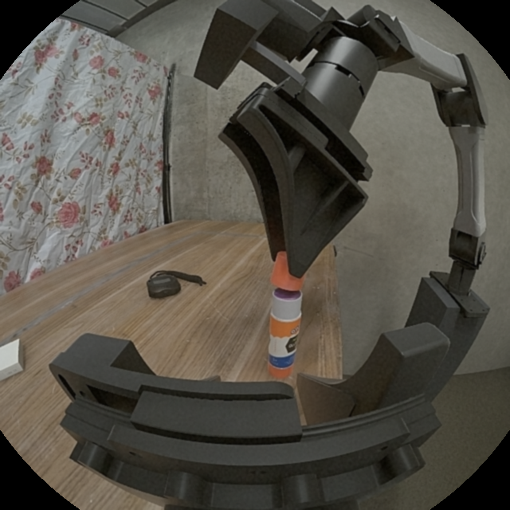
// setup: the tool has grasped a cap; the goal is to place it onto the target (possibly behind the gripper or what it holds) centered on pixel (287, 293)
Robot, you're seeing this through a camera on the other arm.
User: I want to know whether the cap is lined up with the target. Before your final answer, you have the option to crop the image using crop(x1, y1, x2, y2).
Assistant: crop(250, 250, 350, 350)
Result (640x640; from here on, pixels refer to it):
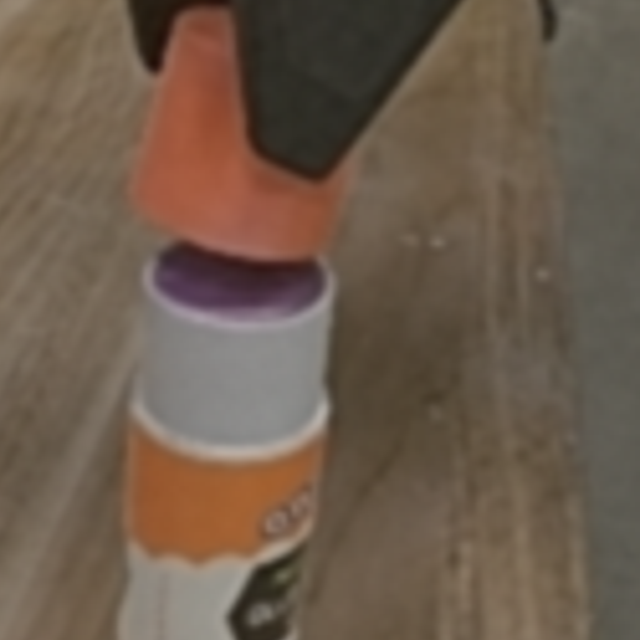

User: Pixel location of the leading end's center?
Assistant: (229, 215)

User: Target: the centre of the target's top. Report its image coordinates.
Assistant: (239, 275)

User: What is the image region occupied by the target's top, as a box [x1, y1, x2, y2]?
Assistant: [143, 229, 335, 326]

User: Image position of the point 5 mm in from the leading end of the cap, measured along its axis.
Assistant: (239, 180)

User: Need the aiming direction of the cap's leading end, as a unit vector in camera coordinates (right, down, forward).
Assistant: [-0.21, 0.94, 0.26]

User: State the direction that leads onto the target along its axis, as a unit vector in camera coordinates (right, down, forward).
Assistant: [0.00, 0.94, 0.34]

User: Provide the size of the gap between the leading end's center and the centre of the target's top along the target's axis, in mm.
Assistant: 4.7 mm

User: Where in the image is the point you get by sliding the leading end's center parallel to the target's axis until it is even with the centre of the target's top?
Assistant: (227, 246)

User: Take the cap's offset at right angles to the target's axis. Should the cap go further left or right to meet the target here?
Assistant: right

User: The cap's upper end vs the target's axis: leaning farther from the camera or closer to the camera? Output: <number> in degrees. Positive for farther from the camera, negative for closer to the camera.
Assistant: +6

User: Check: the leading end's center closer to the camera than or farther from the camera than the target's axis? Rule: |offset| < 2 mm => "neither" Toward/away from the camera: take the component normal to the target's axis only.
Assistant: Farther

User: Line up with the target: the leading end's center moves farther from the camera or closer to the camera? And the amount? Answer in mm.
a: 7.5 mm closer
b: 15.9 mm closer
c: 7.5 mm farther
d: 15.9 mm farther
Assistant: a

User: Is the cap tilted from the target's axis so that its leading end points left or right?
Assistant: Left

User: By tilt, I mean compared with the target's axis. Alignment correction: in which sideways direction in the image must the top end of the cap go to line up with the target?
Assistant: Left
